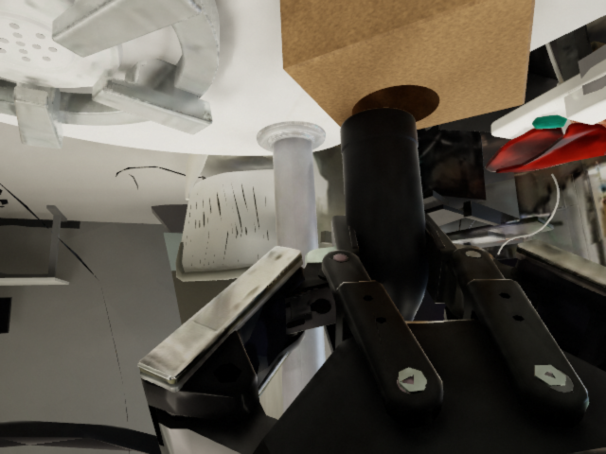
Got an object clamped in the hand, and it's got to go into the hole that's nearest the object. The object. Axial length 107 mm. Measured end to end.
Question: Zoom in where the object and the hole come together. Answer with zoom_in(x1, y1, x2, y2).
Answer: zoom_in(260, 10, 590, 340)
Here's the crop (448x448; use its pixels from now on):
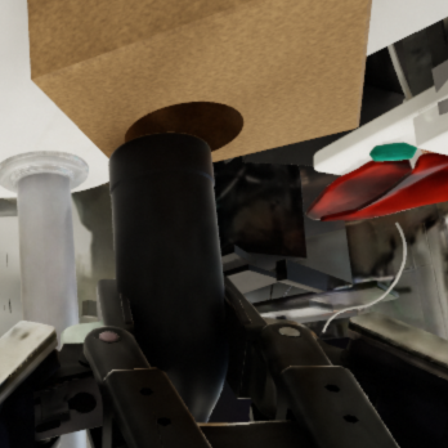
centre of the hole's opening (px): (182, 134)
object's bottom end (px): (158, 154)
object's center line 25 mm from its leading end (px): (164, 230)
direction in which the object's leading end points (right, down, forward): [-0.03, -0.98, 0.19]
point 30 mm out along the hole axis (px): (193, 231)
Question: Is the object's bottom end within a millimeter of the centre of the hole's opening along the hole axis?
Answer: yes
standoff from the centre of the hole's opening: 0.7 mm
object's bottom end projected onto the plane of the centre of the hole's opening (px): (158, 152)
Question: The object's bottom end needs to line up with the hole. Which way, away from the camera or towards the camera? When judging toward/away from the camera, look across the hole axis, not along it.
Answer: towards
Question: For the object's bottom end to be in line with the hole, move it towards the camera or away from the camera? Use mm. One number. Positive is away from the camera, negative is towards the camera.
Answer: -9.5
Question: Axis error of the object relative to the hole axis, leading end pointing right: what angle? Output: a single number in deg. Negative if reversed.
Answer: 1
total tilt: 1 degree
